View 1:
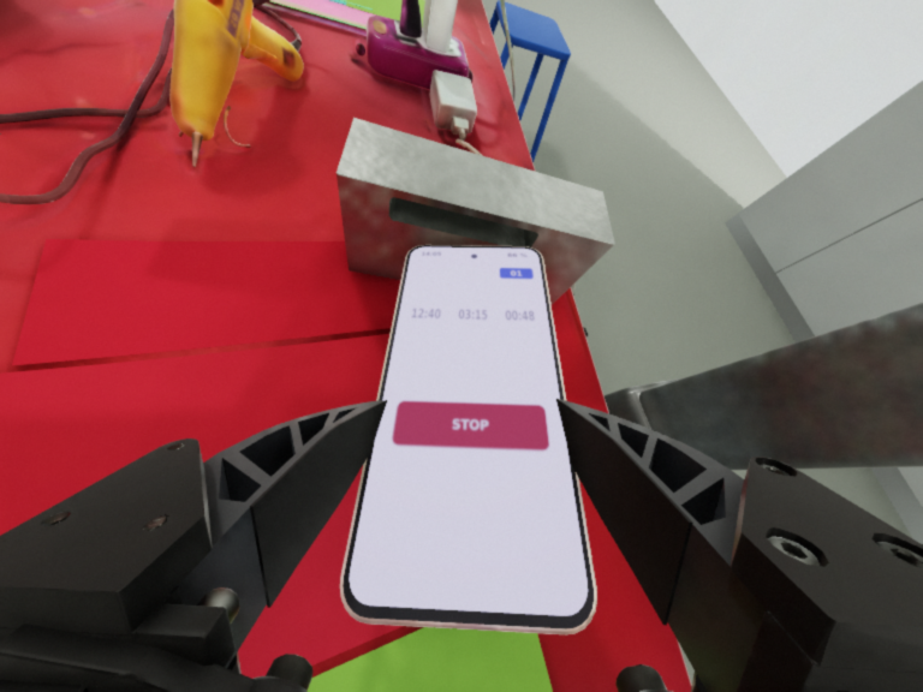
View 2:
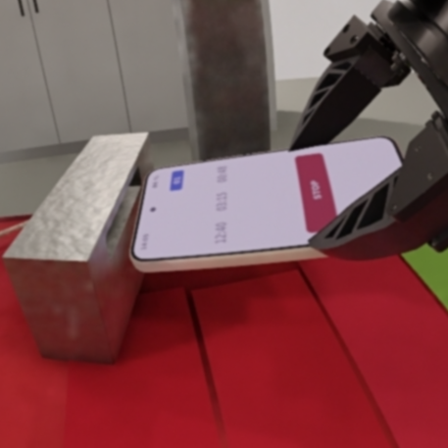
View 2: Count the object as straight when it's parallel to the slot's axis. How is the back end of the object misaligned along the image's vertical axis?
Tilted up
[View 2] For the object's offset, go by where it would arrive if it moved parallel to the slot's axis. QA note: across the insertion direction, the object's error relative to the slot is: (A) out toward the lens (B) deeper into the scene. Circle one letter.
B
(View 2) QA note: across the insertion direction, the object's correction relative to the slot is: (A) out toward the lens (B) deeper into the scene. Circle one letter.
A
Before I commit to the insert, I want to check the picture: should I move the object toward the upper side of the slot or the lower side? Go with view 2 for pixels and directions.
Move it toward the upper side in the picture.
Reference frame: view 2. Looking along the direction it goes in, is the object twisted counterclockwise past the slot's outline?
Yes.
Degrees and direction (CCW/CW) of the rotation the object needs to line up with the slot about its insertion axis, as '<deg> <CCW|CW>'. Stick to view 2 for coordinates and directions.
16 CW
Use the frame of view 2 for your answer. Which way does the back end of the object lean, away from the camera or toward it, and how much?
Toward the camera, 6 degrees.
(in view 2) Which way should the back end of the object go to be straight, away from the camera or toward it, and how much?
Away from the camera, 6 degrees.
